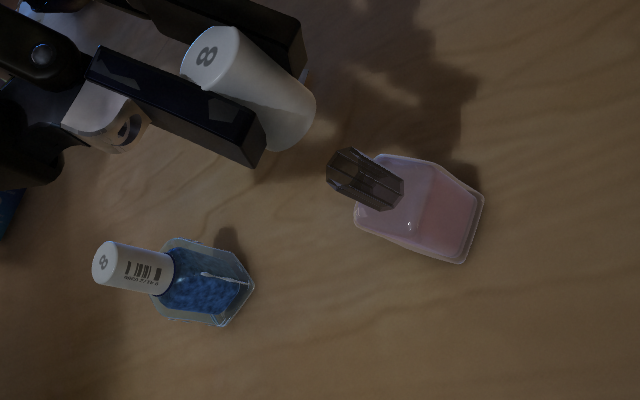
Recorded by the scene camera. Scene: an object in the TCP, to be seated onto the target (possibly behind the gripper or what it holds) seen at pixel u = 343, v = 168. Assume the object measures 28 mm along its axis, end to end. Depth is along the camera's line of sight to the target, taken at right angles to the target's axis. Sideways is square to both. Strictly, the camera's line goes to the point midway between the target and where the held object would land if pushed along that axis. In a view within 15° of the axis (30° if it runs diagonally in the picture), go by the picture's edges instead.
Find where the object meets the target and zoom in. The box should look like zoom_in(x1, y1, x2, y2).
zoom_in(160, 0, 460, 300)
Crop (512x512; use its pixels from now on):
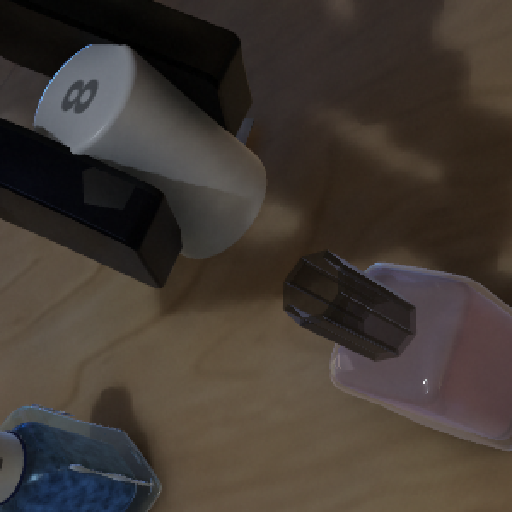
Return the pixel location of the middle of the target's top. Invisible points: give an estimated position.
[313, 287]
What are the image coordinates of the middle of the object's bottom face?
[216, 203]
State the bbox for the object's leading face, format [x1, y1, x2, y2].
[169, 149, 267, 259]
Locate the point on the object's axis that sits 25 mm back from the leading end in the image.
[93, 107]
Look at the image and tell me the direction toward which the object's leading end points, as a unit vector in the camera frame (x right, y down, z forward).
[0.57, 0.38, 0.73]
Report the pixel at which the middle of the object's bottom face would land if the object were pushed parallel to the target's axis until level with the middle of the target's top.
[333, 271]
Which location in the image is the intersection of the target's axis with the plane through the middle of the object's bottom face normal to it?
[194, 223]
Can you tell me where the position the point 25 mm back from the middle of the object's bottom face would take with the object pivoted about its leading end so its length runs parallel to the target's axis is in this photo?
[84, 127]
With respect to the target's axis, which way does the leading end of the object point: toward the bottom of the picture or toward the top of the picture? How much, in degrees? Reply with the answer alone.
down, 6°
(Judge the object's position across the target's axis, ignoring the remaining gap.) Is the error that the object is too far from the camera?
No
